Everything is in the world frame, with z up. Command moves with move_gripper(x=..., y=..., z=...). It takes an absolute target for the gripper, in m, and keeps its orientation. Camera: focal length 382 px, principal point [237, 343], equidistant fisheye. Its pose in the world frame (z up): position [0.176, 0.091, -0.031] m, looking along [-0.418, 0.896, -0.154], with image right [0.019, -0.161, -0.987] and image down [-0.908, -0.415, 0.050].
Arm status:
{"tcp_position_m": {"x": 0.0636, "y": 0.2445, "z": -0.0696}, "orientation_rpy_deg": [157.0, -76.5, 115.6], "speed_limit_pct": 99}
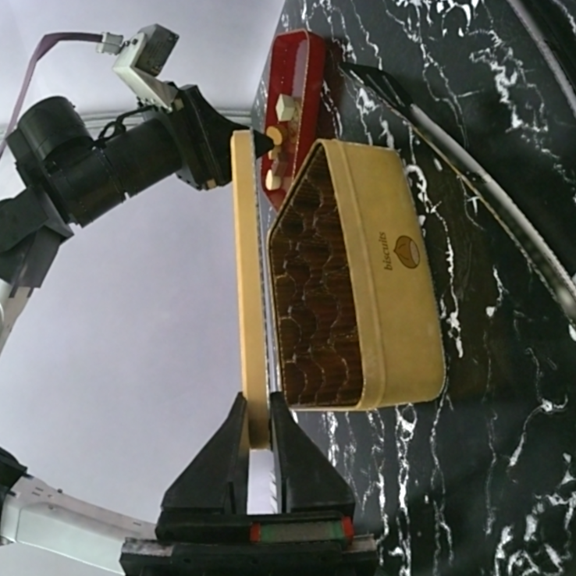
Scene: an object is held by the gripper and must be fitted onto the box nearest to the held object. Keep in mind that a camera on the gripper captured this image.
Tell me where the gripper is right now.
{"x": 0.0636, "y": 0.2445, "z": -0.0696}
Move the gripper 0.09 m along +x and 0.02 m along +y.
move_gripper(x=0.1536, y=0.2645, z=-0.0696)
